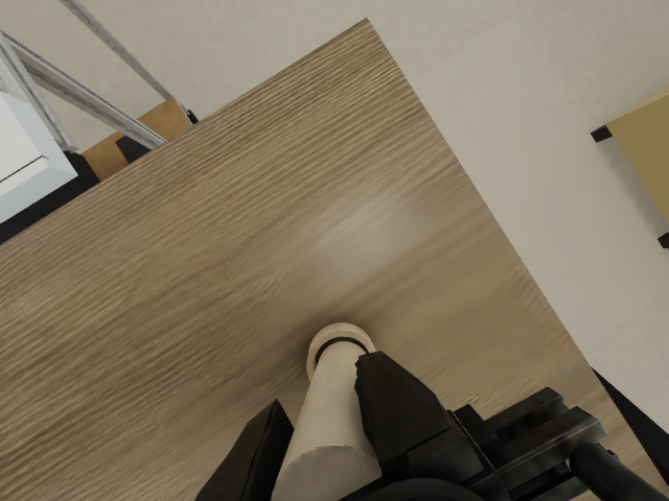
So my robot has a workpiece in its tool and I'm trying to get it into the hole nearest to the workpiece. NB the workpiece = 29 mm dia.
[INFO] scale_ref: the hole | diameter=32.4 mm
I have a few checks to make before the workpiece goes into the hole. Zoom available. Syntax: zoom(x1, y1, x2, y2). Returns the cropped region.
zoom(200, 261, 440, 501)
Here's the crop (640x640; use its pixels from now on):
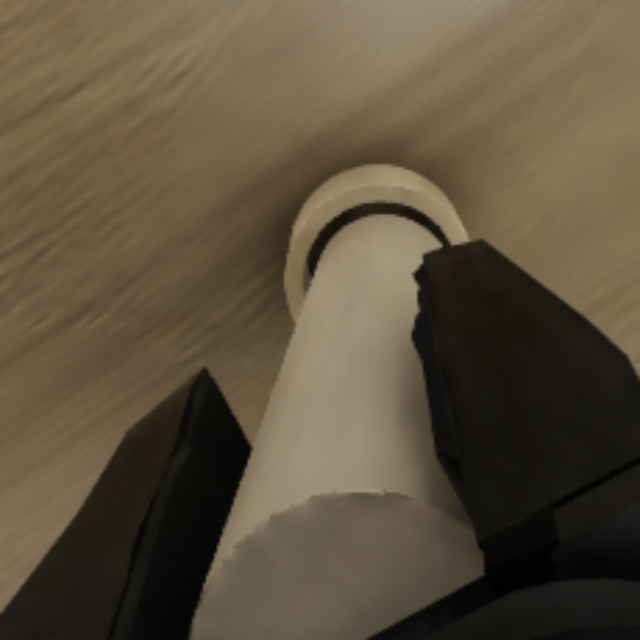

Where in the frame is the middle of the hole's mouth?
[381, 279]

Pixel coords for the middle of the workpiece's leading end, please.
[384, 286]

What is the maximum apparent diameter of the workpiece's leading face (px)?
147 px

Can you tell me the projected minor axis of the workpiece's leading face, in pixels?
140 px

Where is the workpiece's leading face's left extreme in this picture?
[315, 295]

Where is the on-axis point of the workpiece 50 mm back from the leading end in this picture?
[378, 415]

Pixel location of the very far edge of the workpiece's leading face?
[394, 360]

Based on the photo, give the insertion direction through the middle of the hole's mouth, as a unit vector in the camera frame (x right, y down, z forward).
[-0.03, 0.00, 1.00]

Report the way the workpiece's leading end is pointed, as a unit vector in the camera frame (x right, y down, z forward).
[0.05, 0.10, 0.99]

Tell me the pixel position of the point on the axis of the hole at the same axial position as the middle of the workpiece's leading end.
[382, 286]

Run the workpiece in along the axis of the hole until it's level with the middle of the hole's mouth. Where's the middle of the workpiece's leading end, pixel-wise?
[383, 279]

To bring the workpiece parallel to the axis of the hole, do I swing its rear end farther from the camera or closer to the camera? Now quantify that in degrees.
Farther, 7 degrees

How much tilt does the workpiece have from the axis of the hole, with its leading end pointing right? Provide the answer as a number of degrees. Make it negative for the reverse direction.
4

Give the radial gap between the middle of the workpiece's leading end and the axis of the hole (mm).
0.5 mm
